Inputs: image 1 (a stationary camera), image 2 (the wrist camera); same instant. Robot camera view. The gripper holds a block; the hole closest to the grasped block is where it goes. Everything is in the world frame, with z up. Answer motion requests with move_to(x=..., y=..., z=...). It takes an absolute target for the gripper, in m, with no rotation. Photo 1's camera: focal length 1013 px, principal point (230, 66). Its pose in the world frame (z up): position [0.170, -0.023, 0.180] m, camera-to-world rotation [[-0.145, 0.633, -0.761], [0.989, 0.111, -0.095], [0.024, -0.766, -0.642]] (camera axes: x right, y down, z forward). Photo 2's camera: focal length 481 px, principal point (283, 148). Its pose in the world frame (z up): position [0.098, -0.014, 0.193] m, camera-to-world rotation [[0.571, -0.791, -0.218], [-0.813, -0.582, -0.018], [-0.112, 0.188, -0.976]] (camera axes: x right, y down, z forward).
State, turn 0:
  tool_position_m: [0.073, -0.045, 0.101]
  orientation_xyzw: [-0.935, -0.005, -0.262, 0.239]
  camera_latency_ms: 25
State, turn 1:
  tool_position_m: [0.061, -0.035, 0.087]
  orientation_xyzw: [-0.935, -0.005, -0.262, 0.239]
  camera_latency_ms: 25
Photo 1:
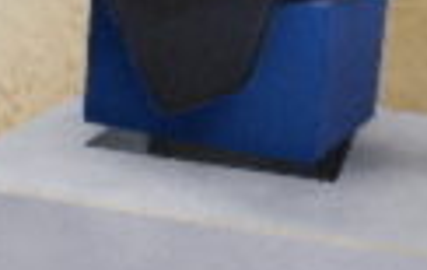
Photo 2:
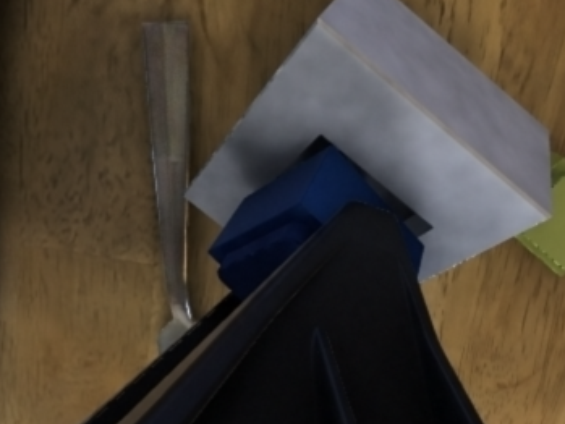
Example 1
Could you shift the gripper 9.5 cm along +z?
move_to(x=0.061, y=-0.035, z=0.182)

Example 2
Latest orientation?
[-0.935, -0.005, -0.262, 0.239]

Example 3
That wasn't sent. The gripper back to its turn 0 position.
move_to(x=0.073, y=-0.045, z=0.101)

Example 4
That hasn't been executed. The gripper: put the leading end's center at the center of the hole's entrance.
move_to(x=0.062, y=-0.036, z=0.085)
